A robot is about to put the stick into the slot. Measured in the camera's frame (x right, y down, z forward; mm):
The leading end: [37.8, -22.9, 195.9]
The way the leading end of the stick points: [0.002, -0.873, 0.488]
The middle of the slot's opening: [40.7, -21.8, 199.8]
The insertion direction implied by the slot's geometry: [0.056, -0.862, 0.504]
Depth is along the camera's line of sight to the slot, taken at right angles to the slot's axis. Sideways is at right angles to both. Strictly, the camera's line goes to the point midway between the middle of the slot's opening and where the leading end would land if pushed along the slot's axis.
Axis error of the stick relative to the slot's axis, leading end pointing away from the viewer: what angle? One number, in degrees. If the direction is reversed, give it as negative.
-2
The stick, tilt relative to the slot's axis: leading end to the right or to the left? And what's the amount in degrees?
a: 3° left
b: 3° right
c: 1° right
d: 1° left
a
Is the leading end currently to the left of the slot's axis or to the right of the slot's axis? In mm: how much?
Left, 2.0 mm
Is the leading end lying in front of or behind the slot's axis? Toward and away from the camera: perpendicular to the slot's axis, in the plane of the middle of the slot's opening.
In front
